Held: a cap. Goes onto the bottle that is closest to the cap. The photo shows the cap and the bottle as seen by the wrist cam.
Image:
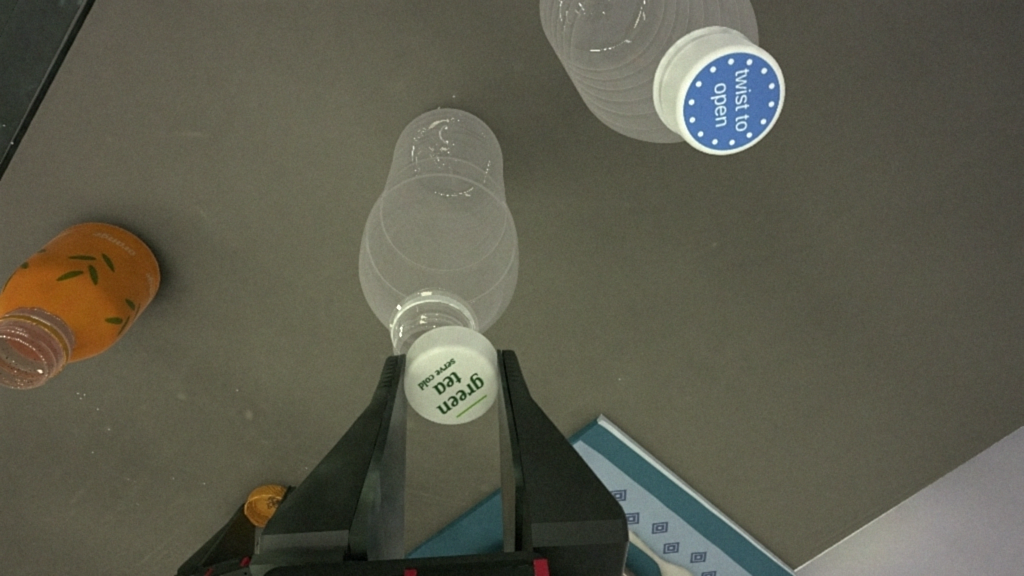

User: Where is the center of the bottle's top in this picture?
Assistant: [431, 356]
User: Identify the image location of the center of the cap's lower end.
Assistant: [452, 365]
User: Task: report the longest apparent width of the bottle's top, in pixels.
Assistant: 73 px
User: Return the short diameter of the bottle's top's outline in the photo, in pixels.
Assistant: 58 px
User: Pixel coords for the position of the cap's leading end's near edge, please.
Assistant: [455, 325]
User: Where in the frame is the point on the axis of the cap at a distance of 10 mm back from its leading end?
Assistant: [451, 383]
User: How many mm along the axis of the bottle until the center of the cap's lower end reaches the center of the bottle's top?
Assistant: 8.8 mm
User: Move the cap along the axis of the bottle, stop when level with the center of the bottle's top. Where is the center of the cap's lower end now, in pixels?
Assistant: [452, 350]
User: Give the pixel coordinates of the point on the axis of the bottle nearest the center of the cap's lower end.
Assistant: [430, 372]
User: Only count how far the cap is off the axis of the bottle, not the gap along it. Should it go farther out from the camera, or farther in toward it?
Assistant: Farther out from the camera, 3.0 mm.
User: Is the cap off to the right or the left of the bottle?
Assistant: It's off to the right.
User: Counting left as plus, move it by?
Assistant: 7.0 mm
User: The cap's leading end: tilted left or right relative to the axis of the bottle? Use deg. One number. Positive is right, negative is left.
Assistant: 0
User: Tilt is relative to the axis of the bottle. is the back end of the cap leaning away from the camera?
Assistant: no
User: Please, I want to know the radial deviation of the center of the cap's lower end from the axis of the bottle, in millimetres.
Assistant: 7.7 mm
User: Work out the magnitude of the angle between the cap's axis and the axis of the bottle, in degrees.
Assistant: 5 deg
